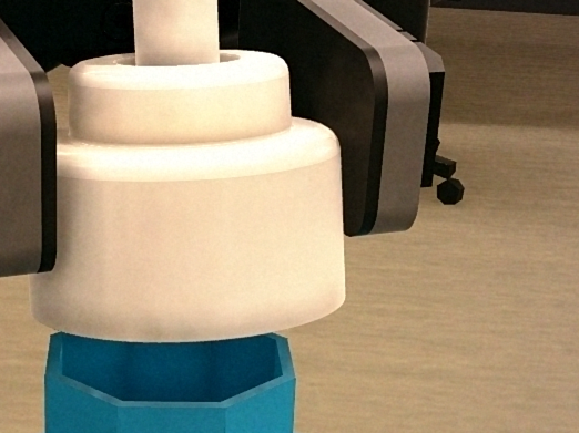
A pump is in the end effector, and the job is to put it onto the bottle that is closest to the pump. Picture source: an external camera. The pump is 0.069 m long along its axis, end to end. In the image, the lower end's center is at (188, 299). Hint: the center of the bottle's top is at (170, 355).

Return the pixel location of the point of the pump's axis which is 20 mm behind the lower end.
(180, 123)
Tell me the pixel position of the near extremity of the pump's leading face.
(186, 342)
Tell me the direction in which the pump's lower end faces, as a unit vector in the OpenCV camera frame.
[0.03, 0.97, 0.26]
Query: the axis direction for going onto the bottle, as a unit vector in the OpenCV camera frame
[-0.04, 0.93, 0.37]
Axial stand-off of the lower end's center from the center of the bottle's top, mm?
7 mm
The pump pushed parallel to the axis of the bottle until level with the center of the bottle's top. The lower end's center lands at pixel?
(186, 355)
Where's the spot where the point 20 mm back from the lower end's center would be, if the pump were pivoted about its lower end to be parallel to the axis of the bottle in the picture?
(193, 128)
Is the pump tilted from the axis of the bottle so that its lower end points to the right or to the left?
Right
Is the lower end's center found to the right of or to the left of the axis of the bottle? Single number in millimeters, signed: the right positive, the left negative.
2
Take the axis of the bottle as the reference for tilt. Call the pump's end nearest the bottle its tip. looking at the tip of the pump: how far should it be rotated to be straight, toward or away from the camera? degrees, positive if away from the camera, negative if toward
+7°
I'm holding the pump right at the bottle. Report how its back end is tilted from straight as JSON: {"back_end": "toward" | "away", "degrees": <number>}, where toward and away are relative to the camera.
{"back_end": "away", "degrees": 7}
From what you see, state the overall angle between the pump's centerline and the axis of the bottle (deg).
8
